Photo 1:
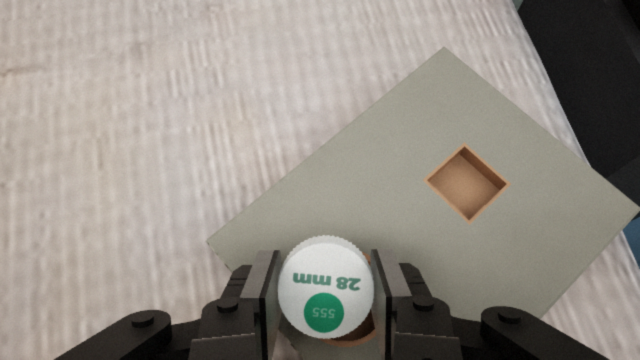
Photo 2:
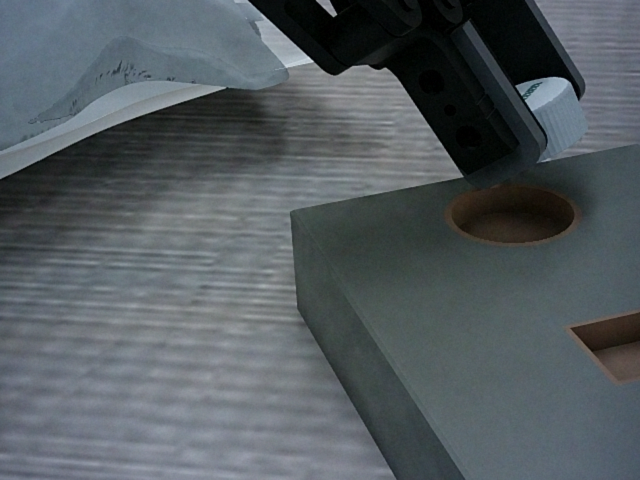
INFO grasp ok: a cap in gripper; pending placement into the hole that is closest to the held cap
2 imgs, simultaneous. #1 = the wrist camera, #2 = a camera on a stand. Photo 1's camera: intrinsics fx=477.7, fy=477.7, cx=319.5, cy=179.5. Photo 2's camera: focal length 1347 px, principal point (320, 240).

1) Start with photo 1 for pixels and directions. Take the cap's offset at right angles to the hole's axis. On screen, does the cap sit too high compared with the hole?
Yes
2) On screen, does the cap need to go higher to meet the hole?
No
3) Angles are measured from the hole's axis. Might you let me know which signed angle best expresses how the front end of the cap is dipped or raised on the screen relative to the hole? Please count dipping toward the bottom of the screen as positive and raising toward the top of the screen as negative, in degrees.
-22°
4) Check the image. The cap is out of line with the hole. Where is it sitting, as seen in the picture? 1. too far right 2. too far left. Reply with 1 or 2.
2
